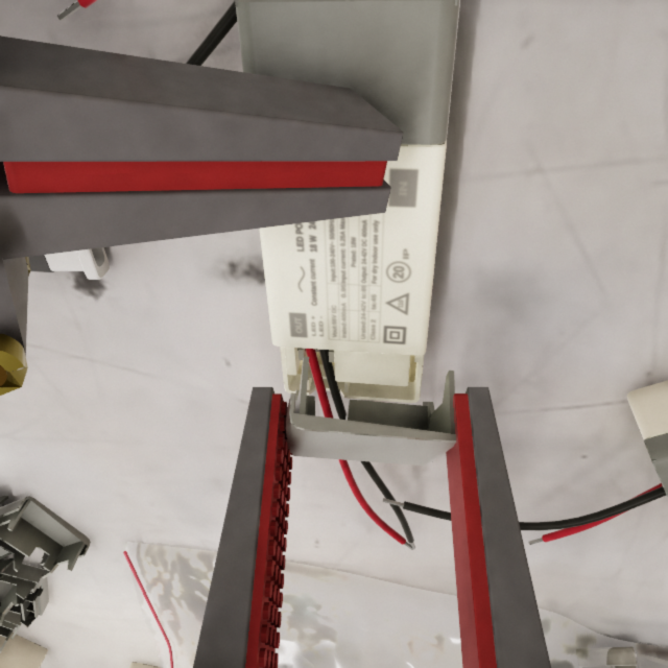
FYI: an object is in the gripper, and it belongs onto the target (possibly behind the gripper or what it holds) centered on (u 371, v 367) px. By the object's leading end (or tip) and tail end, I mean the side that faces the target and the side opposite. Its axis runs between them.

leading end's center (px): (370, 380)
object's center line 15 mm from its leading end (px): (369, 439)
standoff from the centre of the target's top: 8.8 mm
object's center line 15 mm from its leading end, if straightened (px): (365, 424)
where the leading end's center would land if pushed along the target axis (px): (373, 357)
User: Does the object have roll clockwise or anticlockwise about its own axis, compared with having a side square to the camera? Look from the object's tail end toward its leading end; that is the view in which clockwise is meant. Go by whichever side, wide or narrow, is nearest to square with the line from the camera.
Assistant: clockwise
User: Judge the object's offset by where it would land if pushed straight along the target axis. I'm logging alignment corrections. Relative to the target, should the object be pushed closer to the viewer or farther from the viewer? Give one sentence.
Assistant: It should be pushed farther from the viewer.
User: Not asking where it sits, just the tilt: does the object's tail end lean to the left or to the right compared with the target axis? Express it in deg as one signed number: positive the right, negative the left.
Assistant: 6
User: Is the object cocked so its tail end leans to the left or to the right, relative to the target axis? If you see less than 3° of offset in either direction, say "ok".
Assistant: right
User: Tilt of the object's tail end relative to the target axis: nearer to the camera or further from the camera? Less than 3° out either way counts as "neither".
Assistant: further
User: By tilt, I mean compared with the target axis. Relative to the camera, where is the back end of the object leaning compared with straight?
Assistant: Away from the camera
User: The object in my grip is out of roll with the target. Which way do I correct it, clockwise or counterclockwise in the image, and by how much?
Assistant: Counterclockwise, by 12°.
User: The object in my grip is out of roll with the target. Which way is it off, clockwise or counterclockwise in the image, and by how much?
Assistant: Clockwise, by 12°.
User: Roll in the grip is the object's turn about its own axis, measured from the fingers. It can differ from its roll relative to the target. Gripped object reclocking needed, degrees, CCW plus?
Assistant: +12°
